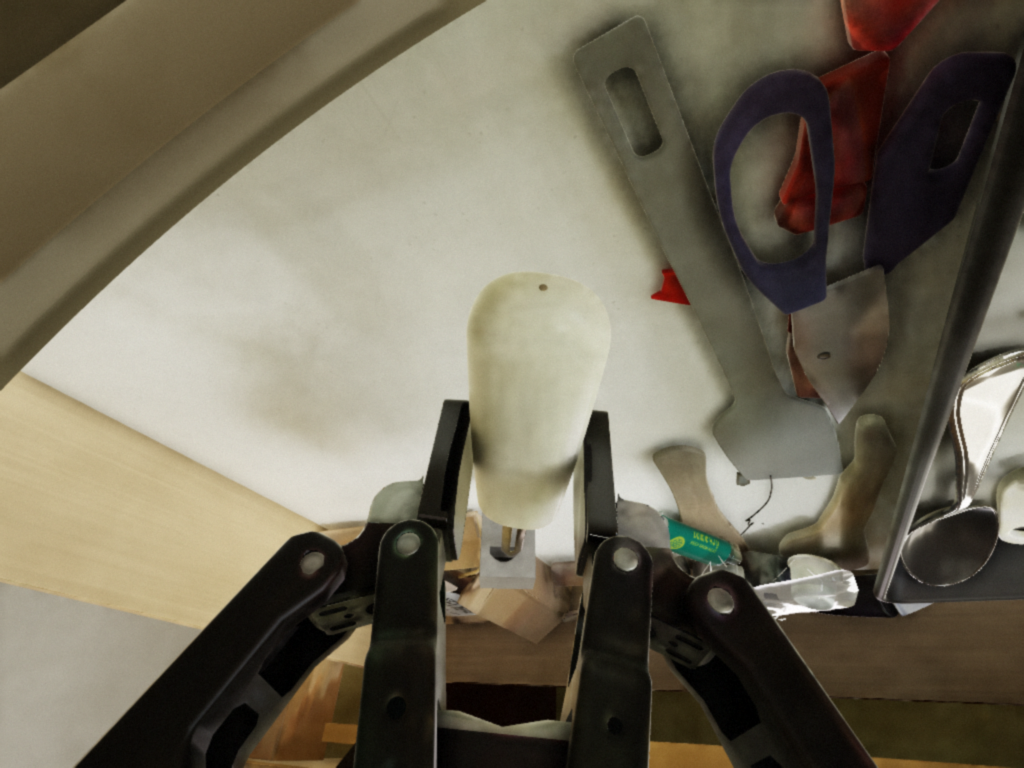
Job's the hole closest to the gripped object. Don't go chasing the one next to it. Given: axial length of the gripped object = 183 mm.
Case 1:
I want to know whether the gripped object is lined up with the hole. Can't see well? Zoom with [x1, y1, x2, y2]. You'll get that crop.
[470, 490, 570, 590]
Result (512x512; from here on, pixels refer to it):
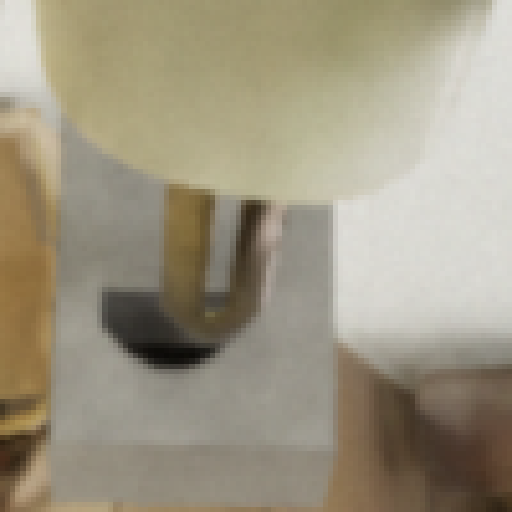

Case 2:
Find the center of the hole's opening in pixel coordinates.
(173, 328)

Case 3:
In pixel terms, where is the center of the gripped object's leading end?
(211, 337)

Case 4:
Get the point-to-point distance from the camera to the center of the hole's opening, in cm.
26.7 cm

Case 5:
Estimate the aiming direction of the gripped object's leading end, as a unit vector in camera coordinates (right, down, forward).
[-0.04, 0.55, 0.84]

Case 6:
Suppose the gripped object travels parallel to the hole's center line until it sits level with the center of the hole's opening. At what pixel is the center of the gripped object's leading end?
(208, 365)

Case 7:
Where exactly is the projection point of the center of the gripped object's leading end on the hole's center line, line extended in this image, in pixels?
(175, 299)

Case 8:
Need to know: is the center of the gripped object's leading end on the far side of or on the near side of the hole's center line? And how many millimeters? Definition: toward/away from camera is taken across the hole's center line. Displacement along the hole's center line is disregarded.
near side, 3.2 mm

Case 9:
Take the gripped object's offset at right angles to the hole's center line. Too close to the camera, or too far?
Too close.

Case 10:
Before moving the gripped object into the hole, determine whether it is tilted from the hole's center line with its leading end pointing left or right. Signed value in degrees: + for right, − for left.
-1

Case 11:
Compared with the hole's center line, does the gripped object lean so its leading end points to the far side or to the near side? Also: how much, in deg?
far side, 1°
